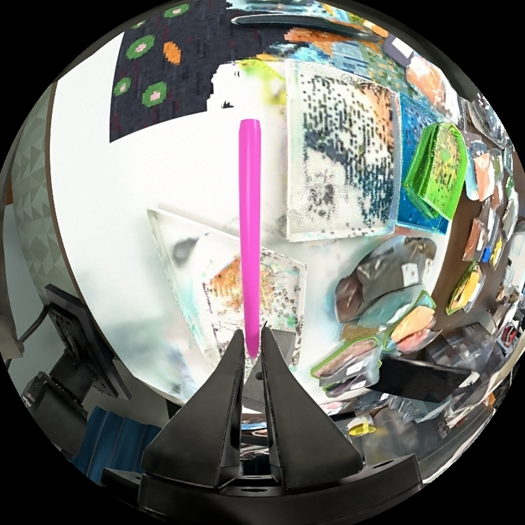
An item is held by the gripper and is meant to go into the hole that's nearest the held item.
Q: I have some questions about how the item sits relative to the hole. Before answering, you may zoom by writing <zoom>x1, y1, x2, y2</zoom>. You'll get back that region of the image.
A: <zoom>200, 310, 300, 410</zoom>
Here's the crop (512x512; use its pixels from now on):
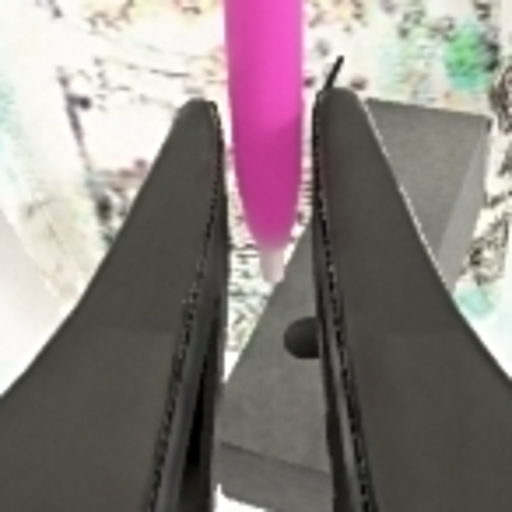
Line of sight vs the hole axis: 33 degrees
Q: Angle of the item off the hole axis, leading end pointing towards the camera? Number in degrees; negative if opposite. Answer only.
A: -7
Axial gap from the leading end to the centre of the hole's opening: 13 mm
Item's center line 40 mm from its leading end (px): (264, 53)
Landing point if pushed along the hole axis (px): (285, 329)
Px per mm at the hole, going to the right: 7.8
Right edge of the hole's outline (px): (336, 332)
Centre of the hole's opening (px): (310, 337)
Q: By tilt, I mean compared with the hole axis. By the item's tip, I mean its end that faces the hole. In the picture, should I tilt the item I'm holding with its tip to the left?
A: No
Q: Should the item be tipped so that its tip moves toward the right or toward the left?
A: Its tip should move toward the right.
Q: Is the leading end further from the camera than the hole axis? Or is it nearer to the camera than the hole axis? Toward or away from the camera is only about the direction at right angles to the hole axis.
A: Further
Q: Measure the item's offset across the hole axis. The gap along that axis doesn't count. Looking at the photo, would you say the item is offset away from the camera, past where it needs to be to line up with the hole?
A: Yes
